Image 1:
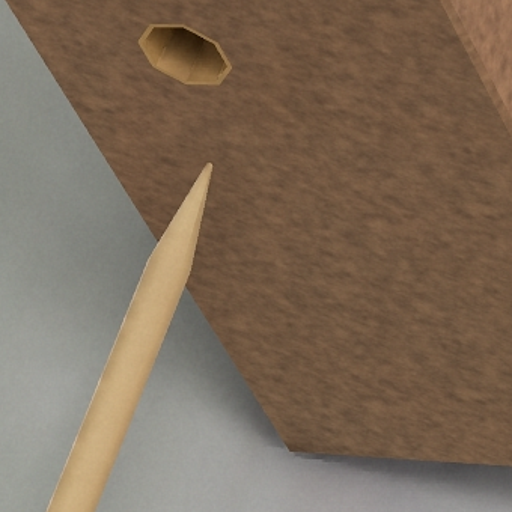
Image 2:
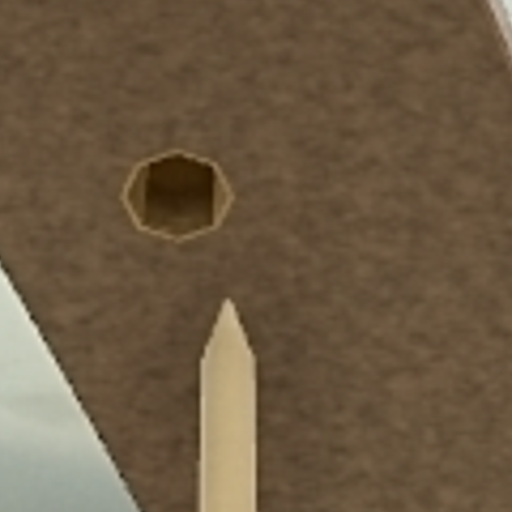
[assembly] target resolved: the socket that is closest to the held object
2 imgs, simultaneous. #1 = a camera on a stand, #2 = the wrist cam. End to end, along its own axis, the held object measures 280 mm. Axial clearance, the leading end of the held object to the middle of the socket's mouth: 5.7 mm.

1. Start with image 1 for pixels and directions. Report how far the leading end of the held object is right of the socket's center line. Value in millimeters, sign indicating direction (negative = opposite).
6.6
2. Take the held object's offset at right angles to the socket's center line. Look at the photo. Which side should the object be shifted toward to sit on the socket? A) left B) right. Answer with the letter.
A
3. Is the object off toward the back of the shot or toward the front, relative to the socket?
Toward the back
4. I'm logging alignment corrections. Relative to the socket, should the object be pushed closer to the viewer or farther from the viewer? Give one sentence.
It should be pushed closer to the viewer.
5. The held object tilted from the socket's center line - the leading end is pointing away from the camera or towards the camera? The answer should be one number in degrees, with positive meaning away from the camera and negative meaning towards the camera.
-4
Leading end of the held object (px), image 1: [209, 164]
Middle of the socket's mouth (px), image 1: [184, 54]
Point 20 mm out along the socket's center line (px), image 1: [113, 214]
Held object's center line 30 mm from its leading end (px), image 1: [106, 422]
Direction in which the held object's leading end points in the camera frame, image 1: [0.31, -0.80, 0.51]
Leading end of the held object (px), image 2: [227, 301]
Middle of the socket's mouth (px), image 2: [177, 196]
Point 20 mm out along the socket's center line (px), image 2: [171, 271]
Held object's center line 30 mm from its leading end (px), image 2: [227, 457]
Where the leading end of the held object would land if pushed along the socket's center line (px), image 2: [228, 280]
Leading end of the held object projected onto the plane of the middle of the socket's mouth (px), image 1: [229, 120]
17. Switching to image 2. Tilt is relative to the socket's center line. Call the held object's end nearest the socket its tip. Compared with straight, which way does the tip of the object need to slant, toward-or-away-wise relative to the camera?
Away from the camera
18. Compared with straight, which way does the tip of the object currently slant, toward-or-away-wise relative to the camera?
Toward the camera
